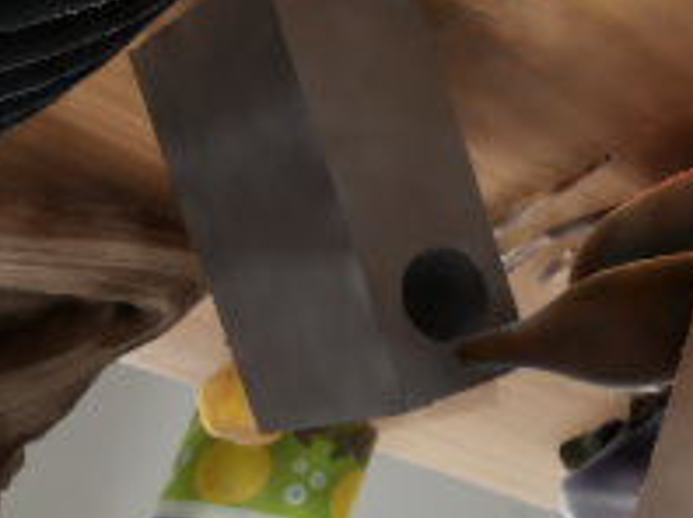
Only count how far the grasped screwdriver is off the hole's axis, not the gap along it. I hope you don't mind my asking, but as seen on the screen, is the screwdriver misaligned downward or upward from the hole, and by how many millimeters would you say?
Downward, 9 mm
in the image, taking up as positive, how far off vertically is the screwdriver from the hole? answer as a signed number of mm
-9 mm
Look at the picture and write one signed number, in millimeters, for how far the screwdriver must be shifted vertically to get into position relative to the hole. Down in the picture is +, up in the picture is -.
-9 mm
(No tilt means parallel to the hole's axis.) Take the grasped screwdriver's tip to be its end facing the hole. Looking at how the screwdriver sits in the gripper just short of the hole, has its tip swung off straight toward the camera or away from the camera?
Its tip has swung 10° toward the camera.
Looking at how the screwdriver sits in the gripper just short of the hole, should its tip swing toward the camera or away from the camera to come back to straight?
Its tip should swing 10° away from the camera.
